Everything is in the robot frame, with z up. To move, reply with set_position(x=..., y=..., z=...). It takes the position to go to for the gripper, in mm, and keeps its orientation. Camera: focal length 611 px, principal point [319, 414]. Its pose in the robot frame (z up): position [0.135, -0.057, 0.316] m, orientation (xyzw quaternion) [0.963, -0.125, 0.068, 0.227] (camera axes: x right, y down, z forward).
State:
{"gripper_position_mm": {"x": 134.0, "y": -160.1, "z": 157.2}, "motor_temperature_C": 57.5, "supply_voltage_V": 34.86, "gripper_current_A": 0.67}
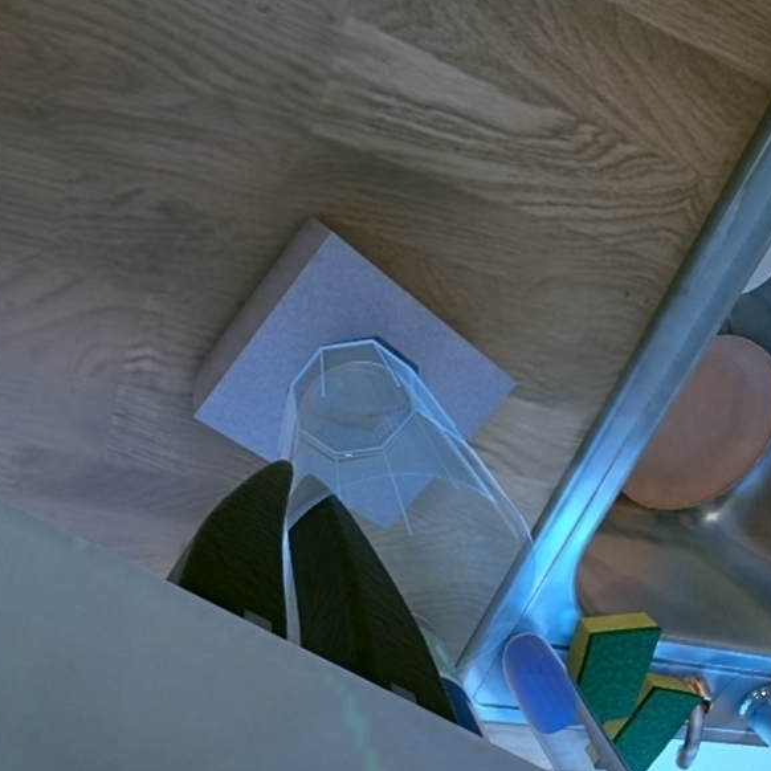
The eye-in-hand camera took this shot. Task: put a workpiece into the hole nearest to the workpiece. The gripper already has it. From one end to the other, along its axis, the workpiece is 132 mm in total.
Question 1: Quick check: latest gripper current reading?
0.67 A
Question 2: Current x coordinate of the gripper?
134.0 mm
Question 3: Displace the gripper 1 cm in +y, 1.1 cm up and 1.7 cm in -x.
set_position(x=117.0, y=-150.1, z=168.2)
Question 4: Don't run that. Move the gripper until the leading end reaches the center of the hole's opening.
set_position(x=135.7, y=-164.4, z=153.1)
